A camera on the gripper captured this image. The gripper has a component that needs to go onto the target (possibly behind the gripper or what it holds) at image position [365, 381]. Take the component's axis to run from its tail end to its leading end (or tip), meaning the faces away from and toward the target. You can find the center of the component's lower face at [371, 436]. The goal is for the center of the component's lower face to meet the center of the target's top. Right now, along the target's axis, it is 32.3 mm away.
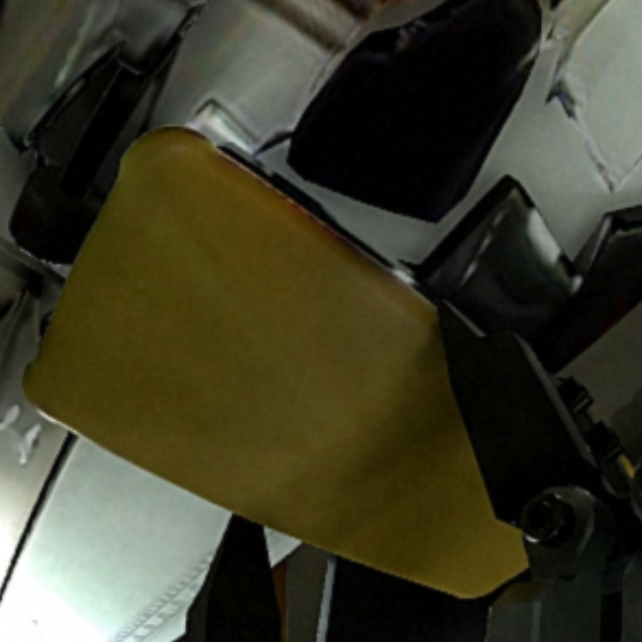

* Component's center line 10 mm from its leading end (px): [375, 464]
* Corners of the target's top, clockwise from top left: [208, 132], [584, 415], [453, 521], [89, 334]
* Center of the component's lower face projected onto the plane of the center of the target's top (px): [359, 364]
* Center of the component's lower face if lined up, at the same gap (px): [378, 454]
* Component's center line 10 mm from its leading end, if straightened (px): [376, 464]
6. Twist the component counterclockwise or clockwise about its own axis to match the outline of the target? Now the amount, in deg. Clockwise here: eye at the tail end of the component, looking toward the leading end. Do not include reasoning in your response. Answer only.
0°
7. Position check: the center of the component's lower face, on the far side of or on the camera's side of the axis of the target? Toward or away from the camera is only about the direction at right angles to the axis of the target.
Camera's side
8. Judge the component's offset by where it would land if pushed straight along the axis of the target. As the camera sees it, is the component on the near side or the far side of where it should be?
the near side
